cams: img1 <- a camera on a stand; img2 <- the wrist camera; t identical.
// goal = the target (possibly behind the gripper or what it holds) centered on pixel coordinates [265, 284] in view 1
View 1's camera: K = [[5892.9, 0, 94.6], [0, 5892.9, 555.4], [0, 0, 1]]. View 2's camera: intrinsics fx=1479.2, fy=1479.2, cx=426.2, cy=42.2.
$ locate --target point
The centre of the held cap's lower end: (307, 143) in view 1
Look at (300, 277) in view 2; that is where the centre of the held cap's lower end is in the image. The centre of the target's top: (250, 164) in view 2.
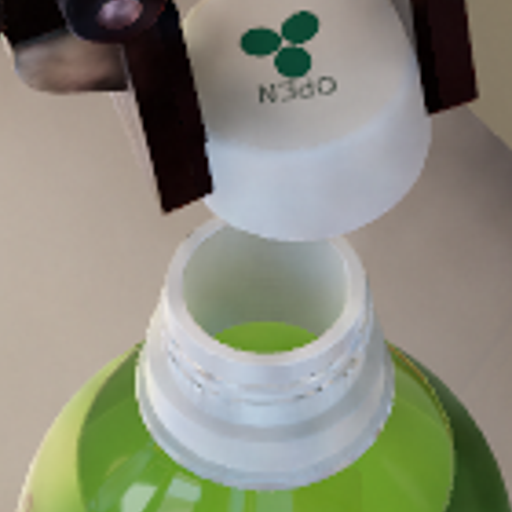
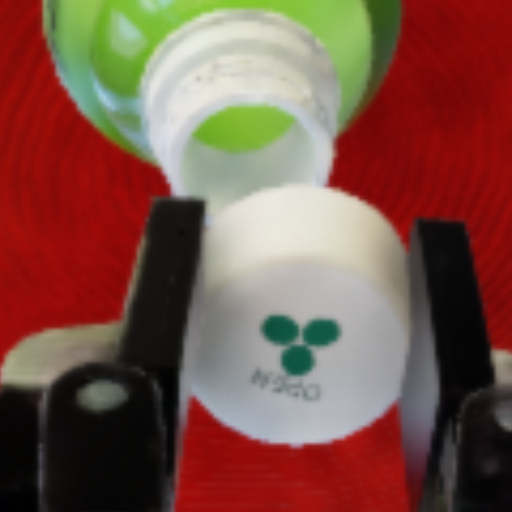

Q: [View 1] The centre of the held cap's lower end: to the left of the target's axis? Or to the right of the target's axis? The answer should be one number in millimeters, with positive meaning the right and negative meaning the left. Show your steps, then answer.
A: Leading end at (307, 143), target at (265, 284)
Gap along the axis ≈ 28.1 mm
Pushed straight on, it lands at (305, 282)
Its miss has a component of 39.4 px to the right
Scale that way ≈ 8.09 px/mm
Offset = 39.4 / 8.09 = 4.9 mm
So: +4.9
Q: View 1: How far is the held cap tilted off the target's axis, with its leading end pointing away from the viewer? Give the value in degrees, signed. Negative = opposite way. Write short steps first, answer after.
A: Leading end at (307, 143)
10 mm back along its center line: (298, 93)
If it were straight, that would be at (308, 91)
The difference has a component of 2.4 px toward the viewer
At about 6.66 px/mm, that's 2.4 / 6.66 = 0.4 mm
Its tail end leans asin(0.4 / 10) = 2° that way, so its leading end points away from the viewer
So: +2
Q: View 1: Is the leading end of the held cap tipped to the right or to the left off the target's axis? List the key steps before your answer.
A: Leading end at (307, 143)
10 mm back along its center line: (298, 93)
If it were straight, that would be at (308, 91)
The difference has a component of 9.8 px to the left
At about 8.46 px/mm, that's 9.8 / 8.46 = 1.2 mm
Its tail end leans asin(1.2 / 10) = 7° that way, so its leading end points to the right
So: Right
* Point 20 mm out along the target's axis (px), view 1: (266, 186)
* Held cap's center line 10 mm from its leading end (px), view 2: (299, 320)
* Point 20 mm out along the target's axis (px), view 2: (261, 236)
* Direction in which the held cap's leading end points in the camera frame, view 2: [-0.07, -0.42, 0.91]
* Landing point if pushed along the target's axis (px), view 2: (280, 172)
